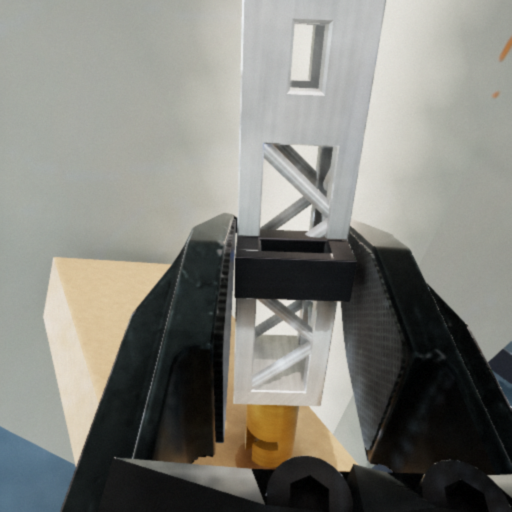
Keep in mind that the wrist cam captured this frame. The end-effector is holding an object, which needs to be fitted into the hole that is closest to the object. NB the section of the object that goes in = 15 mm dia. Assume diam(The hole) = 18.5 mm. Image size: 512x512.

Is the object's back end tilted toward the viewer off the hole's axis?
Yes
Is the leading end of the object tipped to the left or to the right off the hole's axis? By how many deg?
11° right
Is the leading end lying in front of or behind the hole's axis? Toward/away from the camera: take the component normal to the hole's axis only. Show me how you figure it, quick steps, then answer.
Leading end at [269, 446], hole at [263, 464]
Gap along the axis ≈ 5.0 mm
Pushed straight in, it lands at [264, 458]
Its miss has a component of 5.0 px away from the viewer
Scale that way ≈ 2.38 px/mm
Offset = 5.0 / 2.38 = 2.1 mm
Final answer: Behind
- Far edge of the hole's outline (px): [272, 445]
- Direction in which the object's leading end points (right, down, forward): [-0.04, 0.88, 0.48]
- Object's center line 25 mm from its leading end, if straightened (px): [296, 381]
